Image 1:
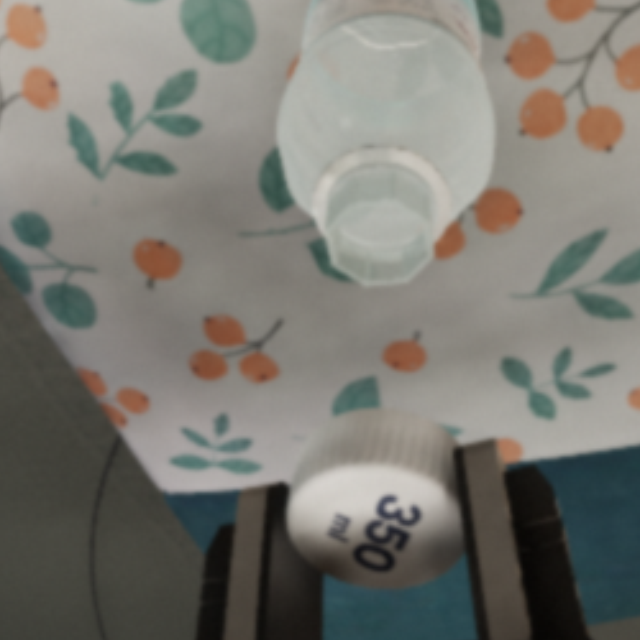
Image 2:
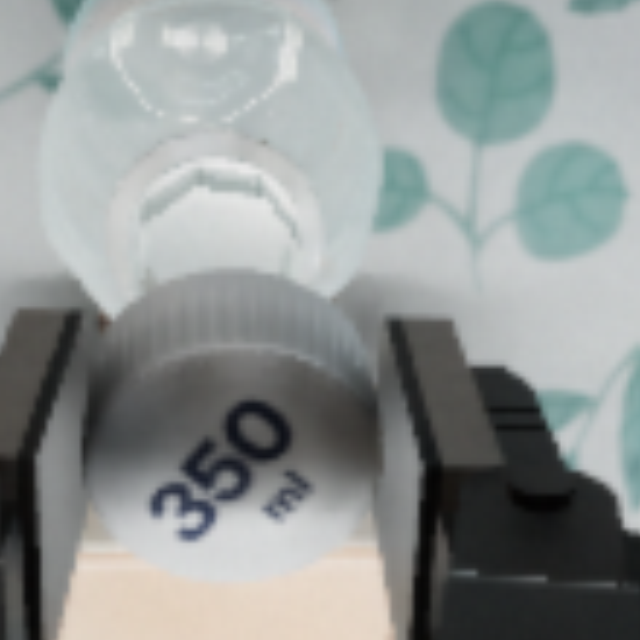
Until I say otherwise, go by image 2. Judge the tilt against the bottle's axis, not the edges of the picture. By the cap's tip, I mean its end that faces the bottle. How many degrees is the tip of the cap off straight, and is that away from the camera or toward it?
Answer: 10°, toward the camera
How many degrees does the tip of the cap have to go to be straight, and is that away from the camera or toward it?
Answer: 10°, away from the camera
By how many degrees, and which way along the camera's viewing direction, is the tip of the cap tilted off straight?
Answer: 10° toward the camera
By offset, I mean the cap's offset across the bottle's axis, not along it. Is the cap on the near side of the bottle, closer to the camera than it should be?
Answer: Yes
